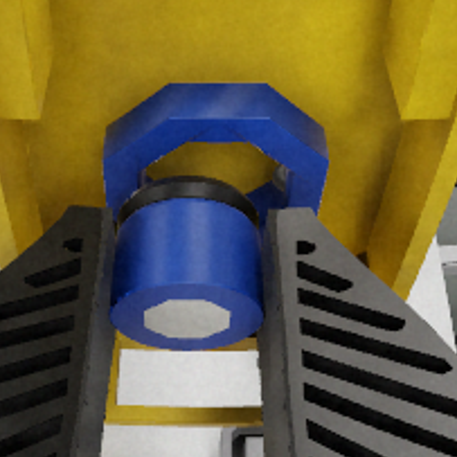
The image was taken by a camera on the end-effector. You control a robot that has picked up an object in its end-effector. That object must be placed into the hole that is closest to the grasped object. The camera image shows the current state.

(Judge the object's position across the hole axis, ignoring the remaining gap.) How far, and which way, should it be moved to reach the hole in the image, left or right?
4.2 mm right
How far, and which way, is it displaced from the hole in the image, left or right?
4.2 mm left
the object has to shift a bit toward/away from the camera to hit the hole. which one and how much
away, 2.4 mm
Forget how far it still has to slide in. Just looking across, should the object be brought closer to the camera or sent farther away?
farther away
